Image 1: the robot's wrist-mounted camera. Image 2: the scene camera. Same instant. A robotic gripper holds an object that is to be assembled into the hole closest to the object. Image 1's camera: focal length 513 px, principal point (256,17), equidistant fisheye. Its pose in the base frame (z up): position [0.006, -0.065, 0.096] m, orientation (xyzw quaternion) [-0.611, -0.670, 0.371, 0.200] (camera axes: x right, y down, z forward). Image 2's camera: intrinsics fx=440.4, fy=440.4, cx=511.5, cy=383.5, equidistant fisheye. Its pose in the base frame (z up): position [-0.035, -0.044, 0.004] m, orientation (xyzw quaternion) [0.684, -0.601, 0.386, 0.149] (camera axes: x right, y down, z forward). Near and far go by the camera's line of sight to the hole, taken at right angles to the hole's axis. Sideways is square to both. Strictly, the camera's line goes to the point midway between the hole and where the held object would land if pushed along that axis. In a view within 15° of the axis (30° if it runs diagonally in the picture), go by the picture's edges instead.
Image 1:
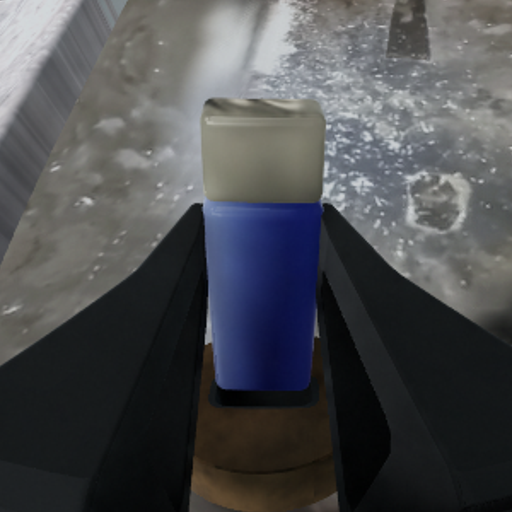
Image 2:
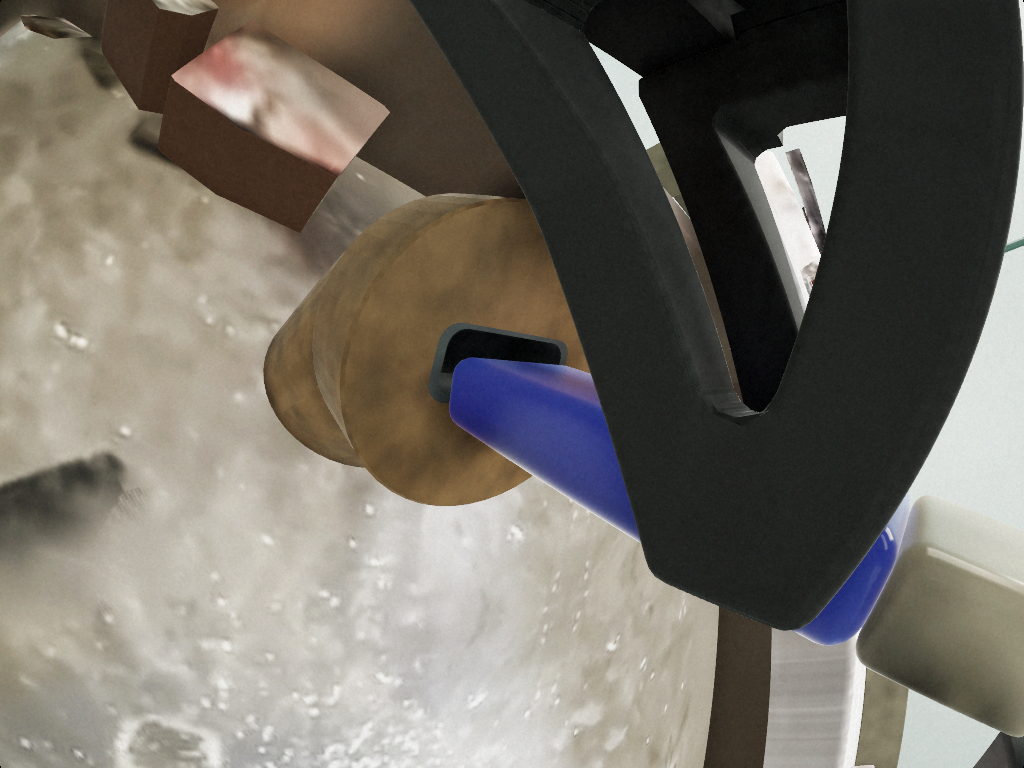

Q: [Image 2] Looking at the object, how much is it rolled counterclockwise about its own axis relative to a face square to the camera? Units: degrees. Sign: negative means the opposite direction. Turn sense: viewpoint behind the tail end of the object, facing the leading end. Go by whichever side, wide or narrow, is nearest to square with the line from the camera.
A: 18

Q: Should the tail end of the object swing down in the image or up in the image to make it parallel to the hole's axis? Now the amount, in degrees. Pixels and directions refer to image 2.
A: down, 6°

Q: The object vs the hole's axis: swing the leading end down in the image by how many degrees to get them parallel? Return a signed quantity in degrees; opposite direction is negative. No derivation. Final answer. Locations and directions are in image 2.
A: -6

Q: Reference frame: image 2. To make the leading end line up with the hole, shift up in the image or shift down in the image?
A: up

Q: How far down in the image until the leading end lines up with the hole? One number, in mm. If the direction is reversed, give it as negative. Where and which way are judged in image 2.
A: -2.7

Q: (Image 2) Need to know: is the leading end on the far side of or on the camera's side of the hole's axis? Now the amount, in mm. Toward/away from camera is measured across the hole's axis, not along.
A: far side, 1.4 mm

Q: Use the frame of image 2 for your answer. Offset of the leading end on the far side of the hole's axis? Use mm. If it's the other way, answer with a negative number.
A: 1.4

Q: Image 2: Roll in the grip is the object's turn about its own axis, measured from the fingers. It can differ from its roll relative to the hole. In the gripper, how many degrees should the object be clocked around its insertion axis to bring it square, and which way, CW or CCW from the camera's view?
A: 2° CCW

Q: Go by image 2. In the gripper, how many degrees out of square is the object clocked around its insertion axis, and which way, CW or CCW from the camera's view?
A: 2° CW

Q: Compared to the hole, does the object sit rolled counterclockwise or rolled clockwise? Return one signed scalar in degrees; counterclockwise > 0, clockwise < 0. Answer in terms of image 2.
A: 3

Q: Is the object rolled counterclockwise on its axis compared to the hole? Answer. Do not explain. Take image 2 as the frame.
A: yes

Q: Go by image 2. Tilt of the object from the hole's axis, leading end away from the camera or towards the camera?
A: away

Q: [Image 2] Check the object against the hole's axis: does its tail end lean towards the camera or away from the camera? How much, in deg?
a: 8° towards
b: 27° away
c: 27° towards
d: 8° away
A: a
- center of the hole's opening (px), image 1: (263,391)
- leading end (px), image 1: (262,379)
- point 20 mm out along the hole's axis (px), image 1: (258,336)
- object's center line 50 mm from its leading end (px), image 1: (266,234)
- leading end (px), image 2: (508,390)
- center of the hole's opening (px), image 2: (505,369)
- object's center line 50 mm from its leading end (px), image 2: (798,521)
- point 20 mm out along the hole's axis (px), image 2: (589,421)
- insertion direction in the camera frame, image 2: [-0.59, -0.39, 0.71]
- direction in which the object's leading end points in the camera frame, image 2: [-0.56, -0.24, 0.80]
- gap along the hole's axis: 1.9 mm
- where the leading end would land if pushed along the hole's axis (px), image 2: (501,385)
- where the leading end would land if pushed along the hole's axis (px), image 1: (263,384)
